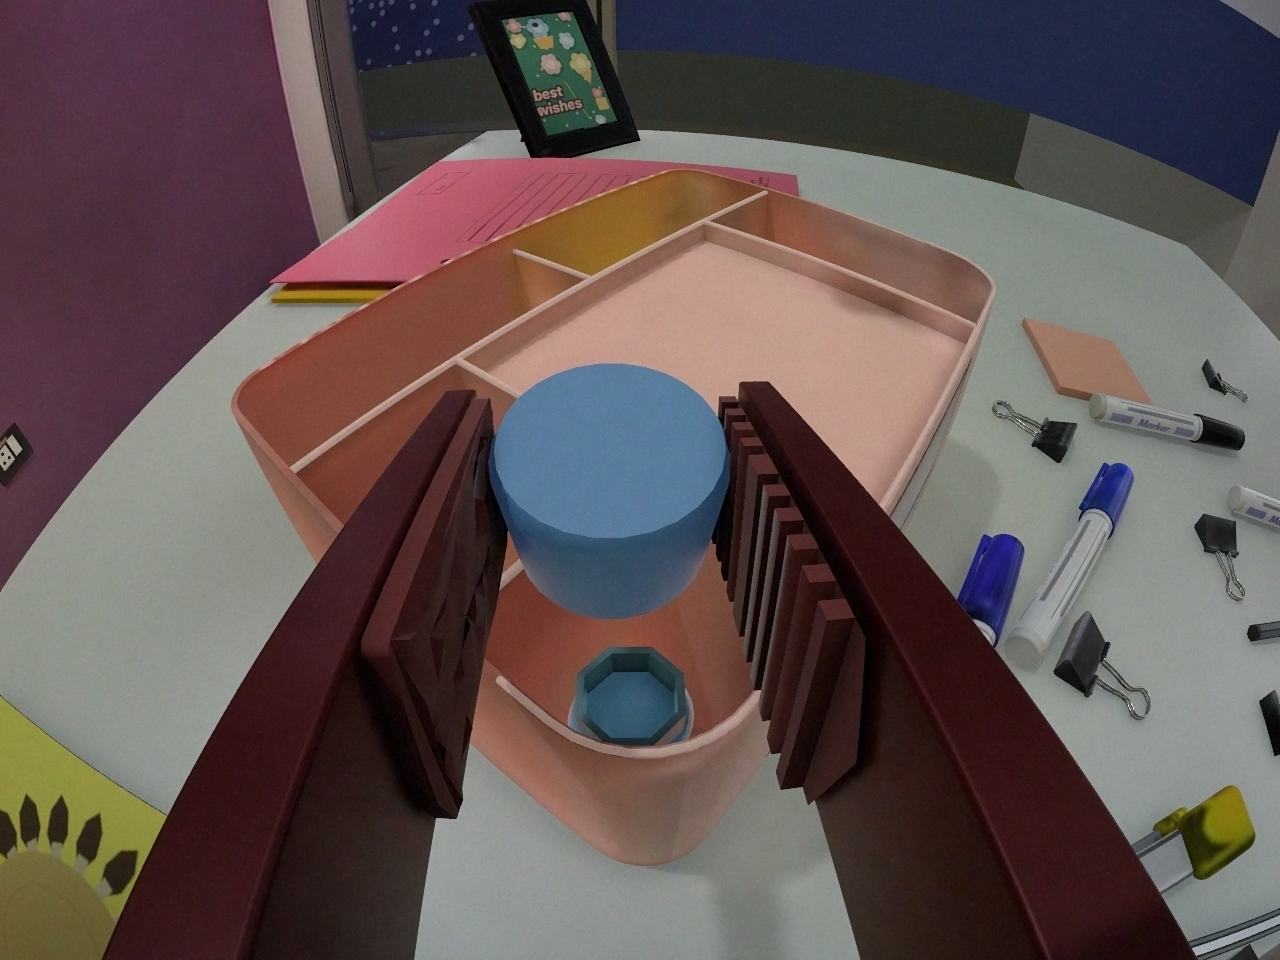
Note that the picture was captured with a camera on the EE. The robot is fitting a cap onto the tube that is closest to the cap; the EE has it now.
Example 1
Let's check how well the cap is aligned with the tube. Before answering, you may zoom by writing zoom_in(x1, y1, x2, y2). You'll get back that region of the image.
zoom_in(360, 280, 930, 850)
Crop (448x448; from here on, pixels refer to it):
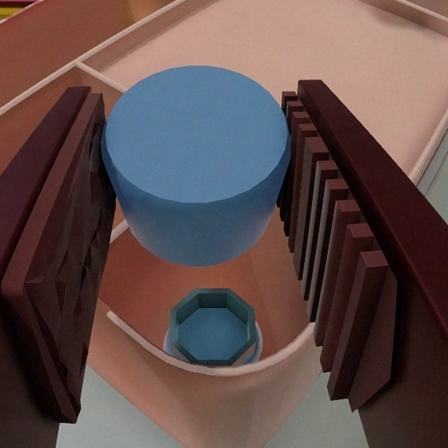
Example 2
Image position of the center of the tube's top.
[212, 325]
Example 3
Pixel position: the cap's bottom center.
[198, 204]
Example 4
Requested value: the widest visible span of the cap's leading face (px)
143 px
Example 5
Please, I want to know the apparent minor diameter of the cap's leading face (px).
120 px
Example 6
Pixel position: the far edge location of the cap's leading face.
[196, 148]
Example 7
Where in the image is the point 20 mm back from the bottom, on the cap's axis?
[196, 130]
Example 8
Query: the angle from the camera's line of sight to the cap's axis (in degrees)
32°
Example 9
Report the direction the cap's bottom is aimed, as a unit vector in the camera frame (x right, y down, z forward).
[-0.02, 0.62, 0.79]
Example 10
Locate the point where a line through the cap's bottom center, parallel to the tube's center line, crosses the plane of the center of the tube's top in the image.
[203, 293]
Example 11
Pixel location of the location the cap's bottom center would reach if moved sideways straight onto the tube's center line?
[210, 243]
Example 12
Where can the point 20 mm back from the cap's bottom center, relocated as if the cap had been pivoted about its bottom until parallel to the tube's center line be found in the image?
[193, 120]
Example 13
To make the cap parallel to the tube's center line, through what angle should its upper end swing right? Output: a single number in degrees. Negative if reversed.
-1
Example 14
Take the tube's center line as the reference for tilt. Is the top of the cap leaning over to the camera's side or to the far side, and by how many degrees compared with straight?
To the camera's side, 6 degrees.
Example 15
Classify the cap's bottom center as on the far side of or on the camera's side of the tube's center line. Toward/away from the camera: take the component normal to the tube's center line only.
far side
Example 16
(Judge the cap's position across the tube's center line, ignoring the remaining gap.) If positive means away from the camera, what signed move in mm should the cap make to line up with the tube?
-8.2 mm
